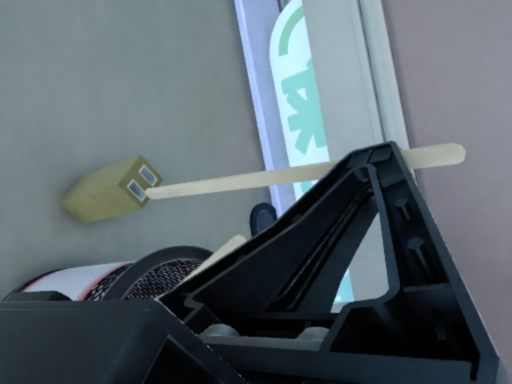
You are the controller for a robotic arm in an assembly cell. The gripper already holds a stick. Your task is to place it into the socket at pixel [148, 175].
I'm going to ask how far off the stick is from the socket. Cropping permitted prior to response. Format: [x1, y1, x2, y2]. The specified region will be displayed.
[90, 150, 190, 250]
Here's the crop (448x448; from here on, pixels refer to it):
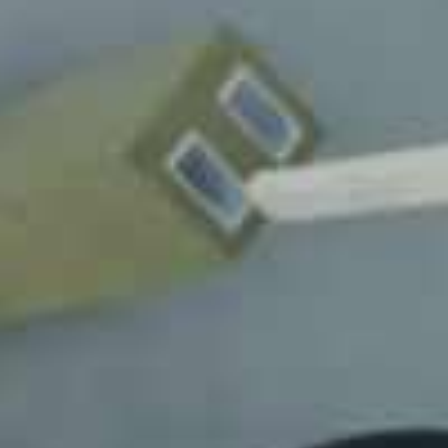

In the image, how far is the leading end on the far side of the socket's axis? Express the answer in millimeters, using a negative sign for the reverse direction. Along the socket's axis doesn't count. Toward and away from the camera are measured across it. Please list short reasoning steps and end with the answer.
Leading end at [256, 198], socket at [261, 114]
Gap along the axis ≈ 8.6 mm
Pushed straight in, it lands at [207, 212]
Its miss has a component of 81.0 px to the near side
Scale that way ≈ 7.41 px/mm
Offset = 81.0 / 7.41 = 10.9 mm
So: -10.9

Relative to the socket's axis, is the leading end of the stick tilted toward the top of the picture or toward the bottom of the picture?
Up

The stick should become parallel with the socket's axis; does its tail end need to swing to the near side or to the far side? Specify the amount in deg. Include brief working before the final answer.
Leading end at [256, 198]
20 mm back along its center line: [369, 183]
If it were straight, that would be at [382, 164]
The difference has a component of 17.3 px to the near side
At about 7.73 px/mm, that's 17.3 / 7.73 = 2.2 mm
Its tail end leans asin(2.2 / 20) = 6° that way, so its leading end points to the far side
So: 6 degrees to the far side

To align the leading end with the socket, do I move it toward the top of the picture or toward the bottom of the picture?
Up

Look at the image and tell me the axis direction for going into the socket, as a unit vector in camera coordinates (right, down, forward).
[-0.78, 0.17, 0.61]

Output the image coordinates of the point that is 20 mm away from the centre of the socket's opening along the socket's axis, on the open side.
[379, 78]

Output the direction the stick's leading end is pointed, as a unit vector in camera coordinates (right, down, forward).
[-0.72, 0.08, 0.68]

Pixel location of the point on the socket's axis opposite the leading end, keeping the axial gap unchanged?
[310, 99]

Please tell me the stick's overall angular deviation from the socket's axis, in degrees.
8
